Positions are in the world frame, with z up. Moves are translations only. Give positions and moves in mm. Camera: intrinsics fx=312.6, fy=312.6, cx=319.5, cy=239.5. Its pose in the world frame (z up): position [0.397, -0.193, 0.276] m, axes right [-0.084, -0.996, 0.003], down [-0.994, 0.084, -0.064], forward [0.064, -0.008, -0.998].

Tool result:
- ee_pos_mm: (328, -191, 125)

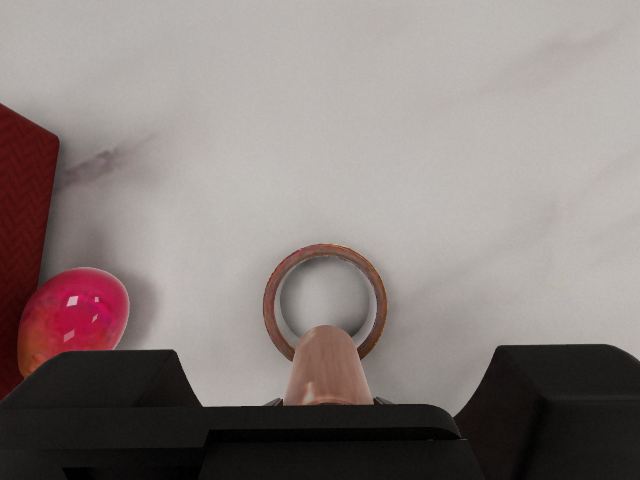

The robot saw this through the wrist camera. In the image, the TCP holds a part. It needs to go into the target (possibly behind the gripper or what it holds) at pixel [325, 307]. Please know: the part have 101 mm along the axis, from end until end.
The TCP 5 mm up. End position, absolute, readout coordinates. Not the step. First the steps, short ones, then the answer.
Now at (328, -191, 125)
Move by (0, 0, 5)
x: 328 + 0 = 328
y: -191 + 0 = -191
z: 125 + 5 = 130
=> (328, -191, 130)
